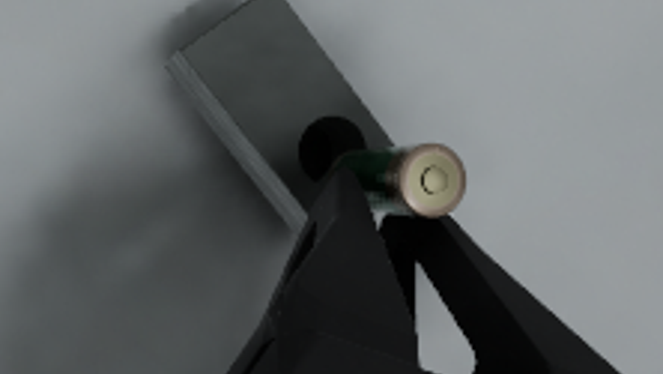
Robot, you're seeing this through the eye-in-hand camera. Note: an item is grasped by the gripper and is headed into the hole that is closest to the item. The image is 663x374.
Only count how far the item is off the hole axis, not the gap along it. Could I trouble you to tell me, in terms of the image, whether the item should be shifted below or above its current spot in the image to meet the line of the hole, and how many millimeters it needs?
Above, 7 mm

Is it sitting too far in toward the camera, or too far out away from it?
Too far out away from it

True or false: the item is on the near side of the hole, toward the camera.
False

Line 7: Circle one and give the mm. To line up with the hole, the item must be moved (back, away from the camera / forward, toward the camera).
Forward, toward the camera, 5 mm
